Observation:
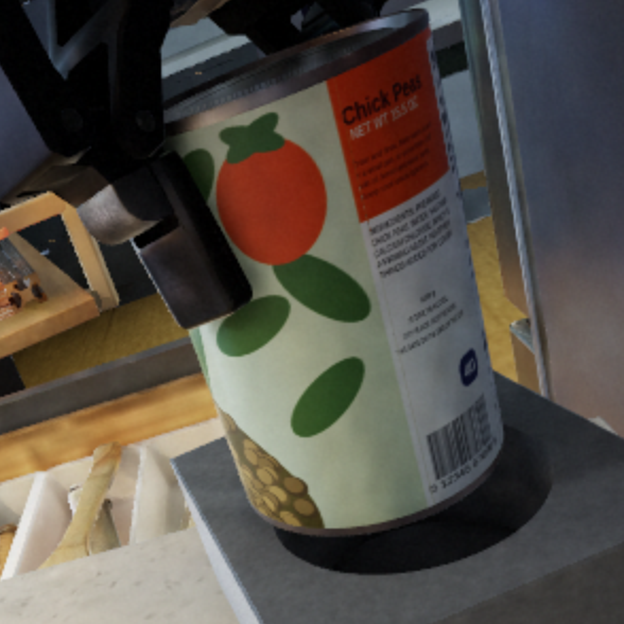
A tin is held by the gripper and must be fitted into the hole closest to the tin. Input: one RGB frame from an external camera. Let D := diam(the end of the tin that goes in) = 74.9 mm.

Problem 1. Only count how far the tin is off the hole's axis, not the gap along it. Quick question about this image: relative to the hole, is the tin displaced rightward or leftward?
It's displaced leftward.
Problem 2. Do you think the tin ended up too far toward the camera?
No
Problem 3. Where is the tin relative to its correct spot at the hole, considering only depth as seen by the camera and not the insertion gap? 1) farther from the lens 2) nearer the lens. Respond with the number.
1
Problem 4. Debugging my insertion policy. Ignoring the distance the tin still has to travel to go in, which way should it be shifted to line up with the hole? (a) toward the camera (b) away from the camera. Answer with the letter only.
a
